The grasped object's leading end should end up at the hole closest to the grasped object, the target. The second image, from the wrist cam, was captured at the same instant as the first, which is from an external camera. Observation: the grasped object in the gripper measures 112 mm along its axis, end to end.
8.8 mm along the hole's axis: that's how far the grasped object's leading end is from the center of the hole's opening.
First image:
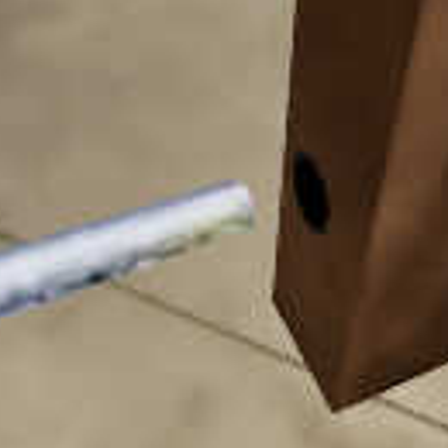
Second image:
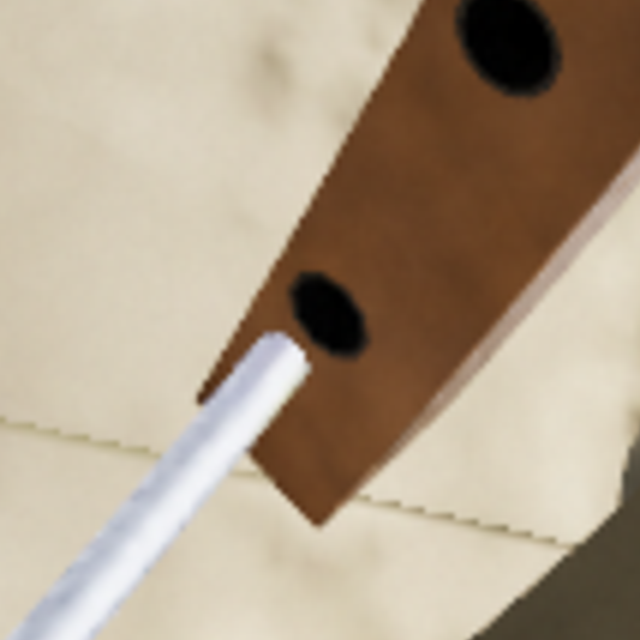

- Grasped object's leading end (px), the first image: (243, 203)
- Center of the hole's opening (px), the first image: (309, 193)
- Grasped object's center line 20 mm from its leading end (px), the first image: (61, 264)
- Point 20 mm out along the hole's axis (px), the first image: (143, 235)
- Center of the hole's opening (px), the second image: (328, 316)
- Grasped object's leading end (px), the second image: (284, 355)
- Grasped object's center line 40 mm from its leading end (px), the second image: (62, 626)
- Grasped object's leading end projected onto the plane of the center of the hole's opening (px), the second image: (335, 311)
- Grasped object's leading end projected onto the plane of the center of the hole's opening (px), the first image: (312, 186)
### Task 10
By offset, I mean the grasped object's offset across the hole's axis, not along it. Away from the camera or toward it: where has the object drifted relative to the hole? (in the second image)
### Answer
Toward it
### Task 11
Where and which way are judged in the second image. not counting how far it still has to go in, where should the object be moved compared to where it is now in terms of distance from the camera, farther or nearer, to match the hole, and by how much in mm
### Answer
farther, 1.5 mm
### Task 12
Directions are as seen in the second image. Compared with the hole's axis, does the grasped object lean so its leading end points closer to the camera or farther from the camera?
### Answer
Farther
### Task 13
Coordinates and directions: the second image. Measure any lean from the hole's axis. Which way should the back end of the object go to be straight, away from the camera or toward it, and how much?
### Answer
Away from the camera, 5 degrees.
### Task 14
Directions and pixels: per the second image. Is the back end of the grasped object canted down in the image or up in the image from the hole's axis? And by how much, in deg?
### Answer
Down, 9 degrees
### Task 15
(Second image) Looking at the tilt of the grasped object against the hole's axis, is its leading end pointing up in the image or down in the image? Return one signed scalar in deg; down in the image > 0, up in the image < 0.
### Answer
-9
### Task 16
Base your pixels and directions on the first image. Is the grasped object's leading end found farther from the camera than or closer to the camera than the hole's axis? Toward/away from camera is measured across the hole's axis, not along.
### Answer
Closer
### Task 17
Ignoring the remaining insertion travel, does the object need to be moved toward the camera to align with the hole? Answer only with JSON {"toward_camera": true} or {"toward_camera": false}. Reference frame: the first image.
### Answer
{"toward_camera": false}
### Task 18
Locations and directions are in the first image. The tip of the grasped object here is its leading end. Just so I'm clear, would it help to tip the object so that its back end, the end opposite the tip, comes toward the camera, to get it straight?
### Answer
No
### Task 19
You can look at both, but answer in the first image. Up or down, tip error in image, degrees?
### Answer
Up 5°
